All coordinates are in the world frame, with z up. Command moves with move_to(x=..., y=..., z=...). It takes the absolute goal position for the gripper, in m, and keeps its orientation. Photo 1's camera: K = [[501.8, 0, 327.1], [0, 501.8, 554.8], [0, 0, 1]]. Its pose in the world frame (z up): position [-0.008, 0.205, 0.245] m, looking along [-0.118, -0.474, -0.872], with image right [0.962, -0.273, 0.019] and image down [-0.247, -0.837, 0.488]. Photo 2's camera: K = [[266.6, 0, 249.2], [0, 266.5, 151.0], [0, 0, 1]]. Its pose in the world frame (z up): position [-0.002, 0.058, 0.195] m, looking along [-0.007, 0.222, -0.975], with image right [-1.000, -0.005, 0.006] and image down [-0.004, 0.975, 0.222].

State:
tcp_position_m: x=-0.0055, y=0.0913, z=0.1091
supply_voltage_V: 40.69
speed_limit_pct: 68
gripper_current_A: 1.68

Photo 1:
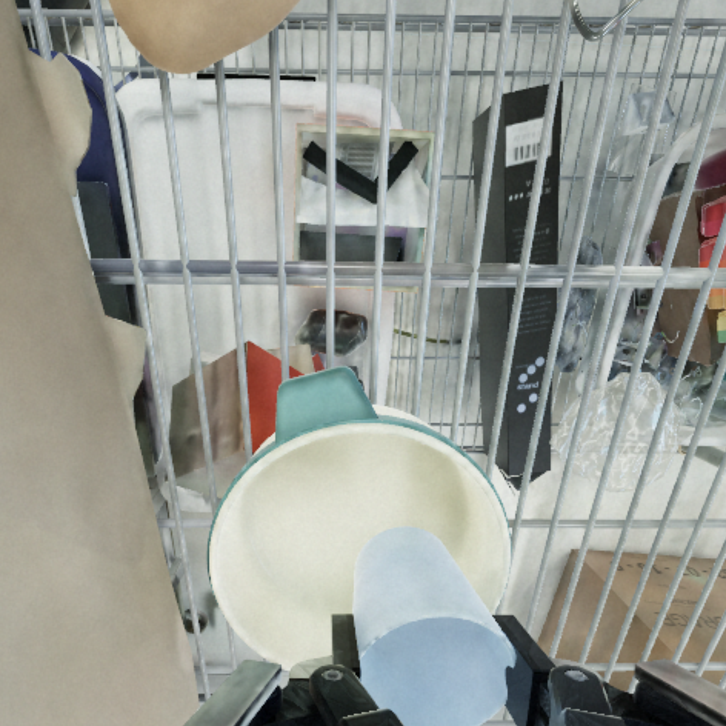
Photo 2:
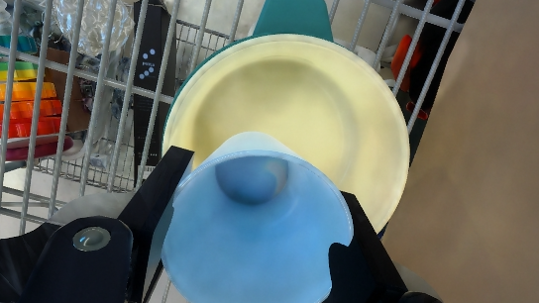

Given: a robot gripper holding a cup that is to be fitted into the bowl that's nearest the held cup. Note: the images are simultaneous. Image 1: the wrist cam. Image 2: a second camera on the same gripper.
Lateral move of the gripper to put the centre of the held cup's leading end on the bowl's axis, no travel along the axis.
move_to(x=-0.0227, y=0.0907, z=0.1091)
